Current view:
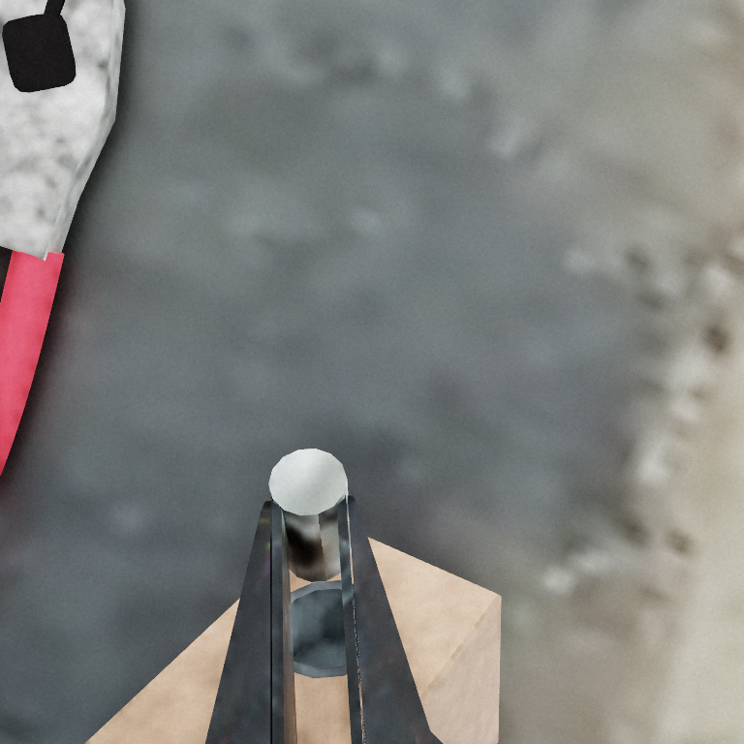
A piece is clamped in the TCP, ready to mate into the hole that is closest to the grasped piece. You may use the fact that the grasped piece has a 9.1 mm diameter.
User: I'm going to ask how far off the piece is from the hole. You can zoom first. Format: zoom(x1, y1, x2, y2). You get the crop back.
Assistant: zoom(160, 364, 540, 744)
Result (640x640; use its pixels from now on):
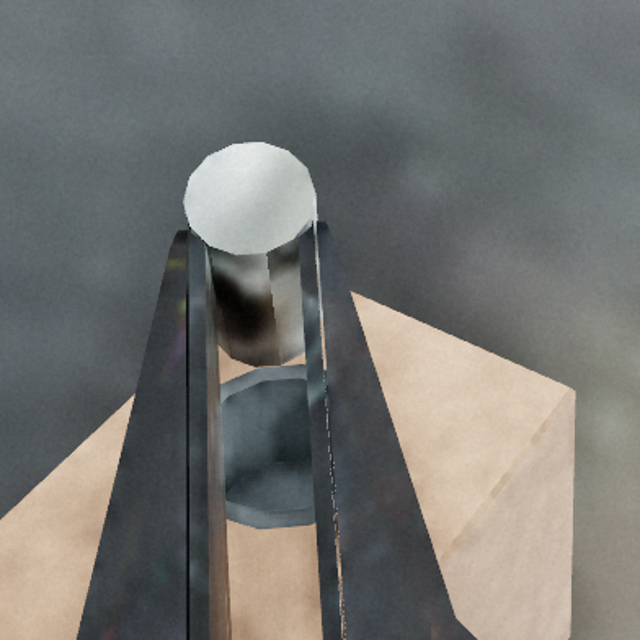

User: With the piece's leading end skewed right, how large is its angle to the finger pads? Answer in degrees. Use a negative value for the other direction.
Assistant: 1

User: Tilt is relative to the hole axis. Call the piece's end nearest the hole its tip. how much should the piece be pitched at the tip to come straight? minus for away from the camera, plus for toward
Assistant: +20°

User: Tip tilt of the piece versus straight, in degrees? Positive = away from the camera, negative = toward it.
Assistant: +20°

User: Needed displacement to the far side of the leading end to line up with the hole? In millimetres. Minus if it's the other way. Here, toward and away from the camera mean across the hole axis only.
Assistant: 2
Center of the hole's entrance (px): (282, 441)
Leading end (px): (266, 314)
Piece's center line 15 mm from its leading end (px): (252, 216)
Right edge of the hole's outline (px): (368, 428)
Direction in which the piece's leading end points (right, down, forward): [0.02, 0.62, 0.79]
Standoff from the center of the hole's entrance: 17 mm
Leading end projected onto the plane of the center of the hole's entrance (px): (284, 461)
